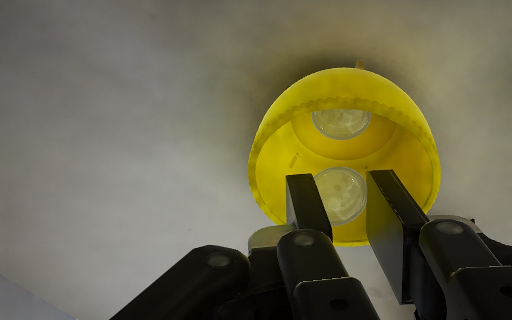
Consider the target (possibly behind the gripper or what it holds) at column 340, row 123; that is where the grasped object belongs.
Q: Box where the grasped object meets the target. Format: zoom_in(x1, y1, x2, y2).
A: zoom_in(250, 80, 400, 230)
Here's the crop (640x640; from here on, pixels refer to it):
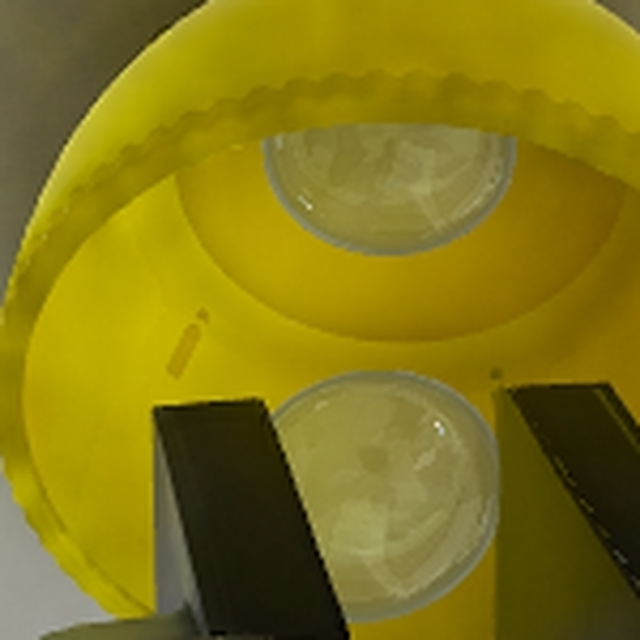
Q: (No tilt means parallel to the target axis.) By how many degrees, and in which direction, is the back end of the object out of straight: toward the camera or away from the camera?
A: 4°, toward the camera
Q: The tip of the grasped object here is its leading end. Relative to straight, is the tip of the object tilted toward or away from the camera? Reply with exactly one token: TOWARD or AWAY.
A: AWAY
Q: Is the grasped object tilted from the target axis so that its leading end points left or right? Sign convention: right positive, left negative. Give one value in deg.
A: -12
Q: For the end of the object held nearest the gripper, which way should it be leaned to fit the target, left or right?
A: left
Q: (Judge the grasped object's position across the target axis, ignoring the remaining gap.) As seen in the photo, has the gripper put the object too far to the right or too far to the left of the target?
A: It has put it too far to the left.
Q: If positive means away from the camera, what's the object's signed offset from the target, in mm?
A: +3 mm
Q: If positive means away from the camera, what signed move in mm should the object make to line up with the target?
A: -3 mm
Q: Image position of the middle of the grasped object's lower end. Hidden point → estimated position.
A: (359, 475)
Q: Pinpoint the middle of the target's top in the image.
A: (387, 184)
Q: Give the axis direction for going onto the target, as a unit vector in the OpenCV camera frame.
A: [0.13, -0.63, 0.77]
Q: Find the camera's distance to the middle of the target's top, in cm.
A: 20.0 cm
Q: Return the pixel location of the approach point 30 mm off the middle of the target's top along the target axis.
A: (378, 437)
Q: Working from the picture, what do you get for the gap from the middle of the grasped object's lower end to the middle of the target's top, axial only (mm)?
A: 31 mm
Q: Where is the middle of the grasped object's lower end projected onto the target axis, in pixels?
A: (377, 448)
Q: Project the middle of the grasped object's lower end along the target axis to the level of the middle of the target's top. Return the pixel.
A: (371, 210)
